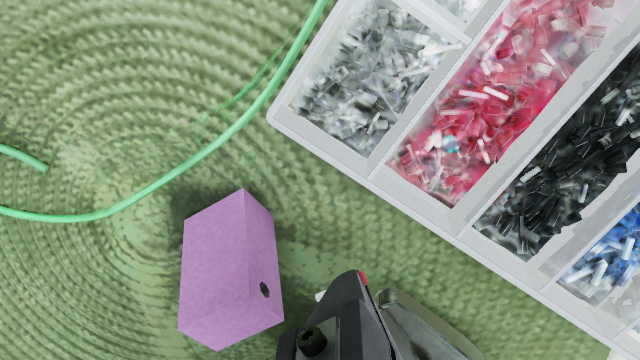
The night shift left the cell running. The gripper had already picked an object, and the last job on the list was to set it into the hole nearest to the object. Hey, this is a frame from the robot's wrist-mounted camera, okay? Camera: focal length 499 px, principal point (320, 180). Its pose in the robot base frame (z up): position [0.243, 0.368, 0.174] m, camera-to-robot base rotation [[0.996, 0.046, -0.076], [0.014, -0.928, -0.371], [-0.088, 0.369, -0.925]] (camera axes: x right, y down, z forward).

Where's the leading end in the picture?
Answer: (316, 298)

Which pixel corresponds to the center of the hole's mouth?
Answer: (264, 289)

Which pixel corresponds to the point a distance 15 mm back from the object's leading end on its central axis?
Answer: (362, 277)

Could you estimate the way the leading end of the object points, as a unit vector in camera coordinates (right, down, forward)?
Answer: [-0.85, 0.45, 0.27]

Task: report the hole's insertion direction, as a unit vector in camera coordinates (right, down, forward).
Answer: [-0.85, 0.45, 0.26]

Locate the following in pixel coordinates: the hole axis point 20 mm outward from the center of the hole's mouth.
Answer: (318, 264)

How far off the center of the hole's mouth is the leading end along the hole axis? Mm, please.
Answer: 18.9 mm

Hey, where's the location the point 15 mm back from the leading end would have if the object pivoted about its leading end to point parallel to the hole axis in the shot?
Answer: (362, 277)

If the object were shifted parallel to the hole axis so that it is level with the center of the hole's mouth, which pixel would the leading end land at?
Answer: (262, 323)

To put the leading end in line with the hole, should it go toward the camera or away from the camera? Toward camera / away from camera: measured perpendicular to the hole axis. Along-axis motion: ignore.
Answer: Away

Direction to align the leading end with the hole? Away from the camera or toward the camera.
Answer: Away

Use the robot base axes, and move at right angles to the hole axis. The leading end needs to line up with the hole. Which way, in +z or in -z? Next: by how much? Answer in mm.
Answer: -z, 13.2 mm

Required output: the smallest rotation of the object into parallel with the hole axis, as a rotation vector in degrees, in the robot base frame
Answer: [0, 1, 0]

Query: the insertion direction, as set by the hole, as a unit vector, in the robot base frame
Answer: [-0.85, -0.53, 0.00]

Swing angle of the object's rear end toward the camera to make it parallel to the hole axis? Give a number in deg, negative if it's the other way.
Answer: -1
